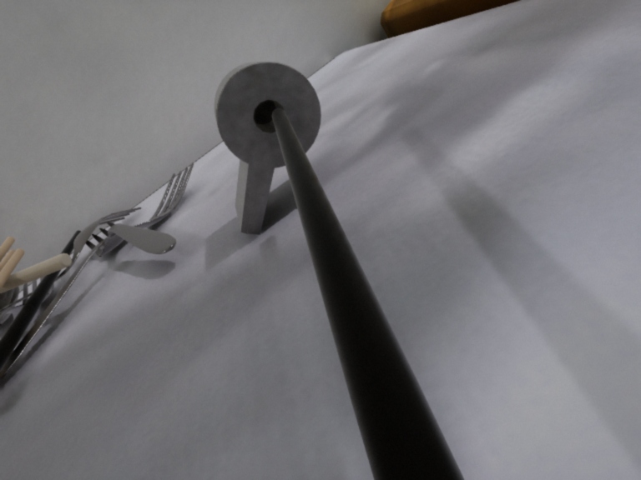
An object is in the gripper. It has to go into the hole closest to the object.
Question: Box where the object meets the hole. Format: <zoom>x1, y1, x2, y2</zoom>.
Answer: <zoom>230, 60, 330, 160</zoom>
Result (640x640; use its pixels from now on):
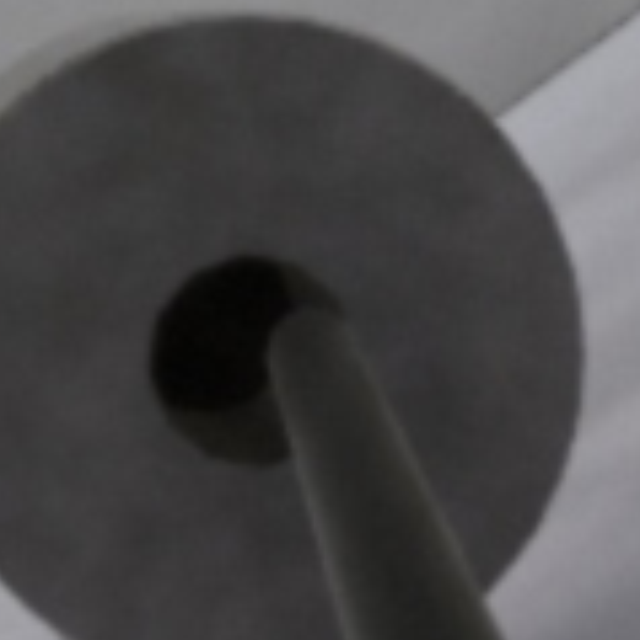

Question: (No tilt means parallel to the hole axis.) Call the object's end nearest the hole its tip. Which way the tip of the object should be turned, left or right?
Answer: It should be turned to the left.

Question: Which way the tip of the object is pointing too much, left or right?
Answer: It points too much to the right.

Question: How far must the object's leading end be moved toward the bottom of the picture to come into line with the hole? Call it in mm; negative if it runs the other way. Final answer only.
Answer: 1.4

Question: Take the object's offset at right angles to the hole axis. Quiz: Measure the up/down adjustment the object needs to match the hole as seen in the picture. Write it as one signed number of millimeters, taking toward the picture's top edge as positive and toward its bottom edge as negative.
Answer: -1.4 mm

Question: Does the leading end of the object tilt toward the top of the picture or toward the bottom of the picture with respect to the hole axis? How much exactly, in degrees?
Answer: up, 6.7°

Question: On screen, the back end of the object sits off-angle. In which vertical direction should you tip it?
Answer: Up

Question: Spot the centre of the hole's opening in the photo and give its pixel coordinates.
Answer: (254, 362)

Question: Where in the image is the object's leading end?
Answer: (310, 350)

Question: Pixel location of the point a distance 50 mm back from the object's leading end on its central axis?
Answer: (414, 620)

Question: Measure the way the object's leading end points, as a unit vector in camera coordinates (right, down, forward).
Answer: [-0.14, -0.40, 0.90]

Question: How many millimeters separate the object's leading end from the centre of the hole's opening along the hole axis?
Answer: Hard to tell when looking along the axis: roughly 0 to 17 mm. A look from the side would settle it.

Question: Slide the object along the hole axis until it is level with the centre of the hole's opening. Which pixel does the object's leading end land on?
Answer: (287, 334)

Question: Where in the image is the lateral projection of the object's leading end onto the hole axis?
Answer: (275, 379)
